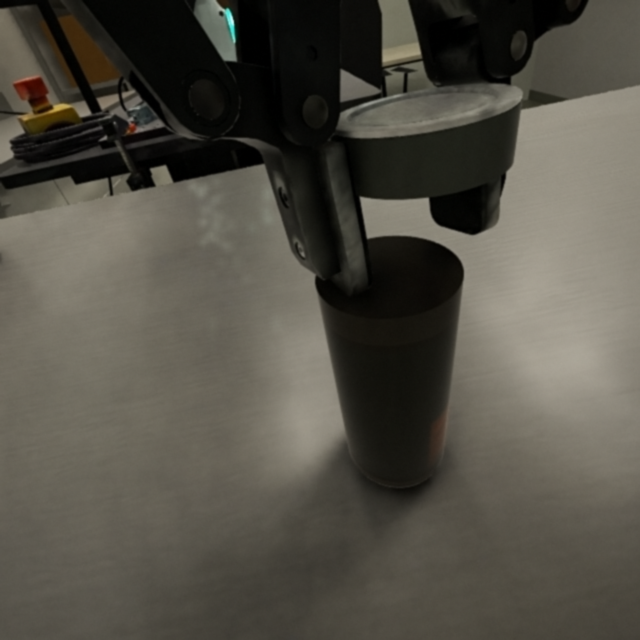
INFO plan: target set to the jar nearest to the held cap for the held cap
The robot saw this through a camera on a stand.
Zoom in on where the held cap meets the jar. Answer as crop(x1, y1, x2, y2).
crop(250, 10, 620, 380)
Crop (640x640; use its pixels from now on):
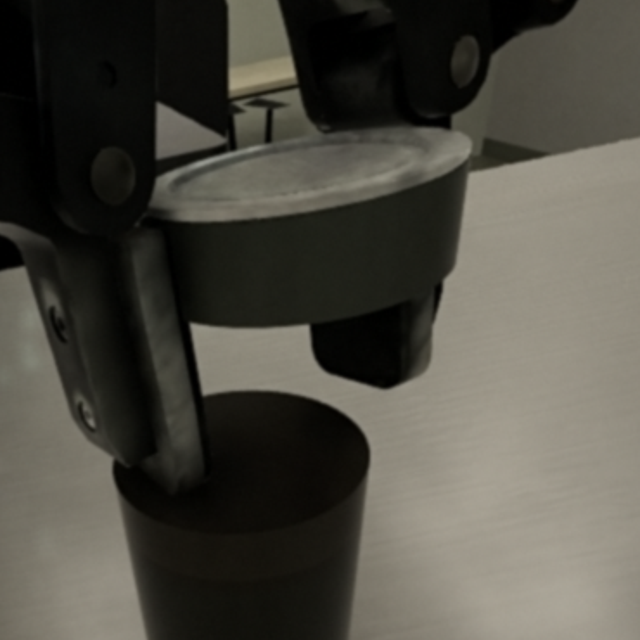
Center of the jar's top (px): x=235, y=451
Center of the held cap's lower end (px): x=293, y=270
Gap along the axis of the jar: 25.2 mm
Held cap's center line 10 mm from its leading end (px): x=292, y=190
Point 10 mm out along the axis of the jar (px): x=232, y=396
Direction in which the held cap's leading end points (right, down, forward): [0.18, 0.77, 0.61]
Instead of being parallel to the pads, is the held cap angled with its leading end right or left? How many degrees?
Left, 1°
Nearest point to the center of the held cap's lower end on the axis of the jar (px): x=227, y=294
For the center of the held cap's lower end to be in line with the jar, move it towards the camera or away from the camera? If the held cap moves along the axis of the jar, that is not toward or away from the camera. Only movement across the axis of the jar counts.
Towards
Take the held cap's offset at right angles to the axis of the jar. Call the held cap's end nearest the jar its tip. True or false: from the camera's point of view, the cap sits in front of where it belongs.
False
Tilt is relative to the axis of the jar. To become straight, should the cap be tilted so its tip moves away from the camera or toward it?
It should be tilted so its tip moves away from the camera.
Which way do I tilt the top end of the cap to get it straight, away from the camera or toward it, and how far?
Toward the camera, 2 degrees
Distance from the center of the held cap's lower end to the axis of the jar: 11.1 mm
